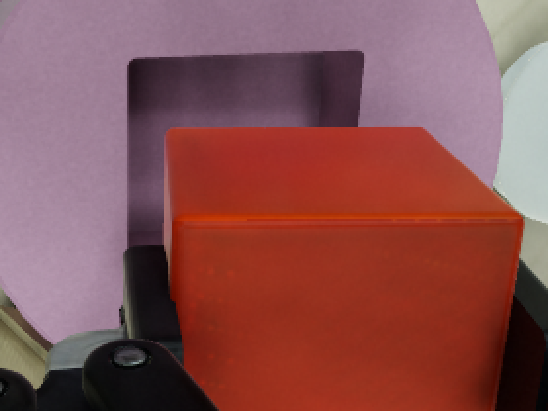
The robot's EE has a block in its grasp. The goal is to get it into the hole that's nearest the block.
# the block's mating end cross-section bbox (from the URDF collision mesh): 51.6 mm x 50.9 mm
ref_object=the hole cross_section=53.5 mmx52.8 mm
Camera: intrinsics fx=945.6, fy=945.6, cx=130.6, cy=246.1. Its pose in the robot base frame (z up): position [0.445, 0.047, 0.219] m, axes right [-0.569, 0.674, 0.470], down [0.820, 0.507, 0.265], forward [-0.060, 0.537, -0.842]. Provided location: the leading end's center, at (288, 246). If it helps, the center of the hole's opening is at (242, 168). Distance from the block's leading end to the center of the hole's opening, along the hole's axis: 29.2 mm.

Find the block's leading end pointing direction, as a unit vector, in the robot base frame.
[-0.37, 0.32, -0.87]
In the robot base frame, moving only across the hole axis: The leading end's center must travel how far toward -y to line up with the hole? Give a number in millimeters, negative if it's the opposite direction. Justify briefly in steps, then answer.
Move to the right ≈ -3.0 mm, along [-0.61, 0.70, 0.36]
Move toward the bottom of the picture ≈ -6.9 mm, along [0.73, 0.68, -0.10]
y: -3.0 × 0.7 + -6.9 × 0.68 = -6.8 mm
Answer: 6.8
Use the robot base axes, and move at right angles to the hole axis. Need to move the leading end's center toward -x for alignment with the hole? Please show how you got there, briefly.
Move to the right ≈ -3.0 mm, along [-0.61, 0.70, 0.36]
Move toward the bottom of the picture ≈ -6.9 mm, along [0.73, 0.68, -0.10]
x: -3.0 × -0.61 + -6.9 × 0.73 = -3.2 mm
Answer: yes
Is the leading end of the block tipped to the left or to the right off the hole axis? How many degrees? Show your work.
Leading end at (288, 246)
50 mm back along its center line: (331, 364)
If it were straight, that would be at (375, 373)
The difference has a component of 44.5 px to the left
At about 6.17 px/mm, that's 44.5 / 6.17 = 7.2 mm
Its rear end leans asin(7.2 / 50) = 8° that way, so its leading end points to the right
Answer: right, 8°
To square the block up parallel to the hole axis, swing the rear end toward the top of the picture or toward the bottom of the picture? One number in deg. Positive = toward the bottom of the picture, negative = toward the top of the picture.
2
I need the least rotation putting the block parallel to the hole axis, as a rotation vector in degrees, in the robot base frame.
[-7, -4, 2]
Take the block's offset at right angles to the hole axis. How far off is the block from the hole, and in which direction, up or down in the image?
6.9 mm down
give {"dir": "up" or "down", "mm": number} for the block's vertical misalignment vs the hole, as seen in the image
{"dir": "down", "mm": 6.9}
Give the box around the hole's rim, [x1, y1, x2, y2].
[126, 49, 365, 278]
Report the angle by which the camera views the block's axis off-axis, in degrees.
23°
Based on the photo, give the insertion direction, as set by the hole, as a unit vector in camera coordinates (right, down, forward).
[-0.13, -0.40, 0.91]
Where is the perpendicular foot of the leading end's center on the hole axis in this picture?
(276, 215)
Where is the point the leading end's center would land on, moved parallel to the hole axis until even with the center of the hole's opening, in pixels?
(253, 195)
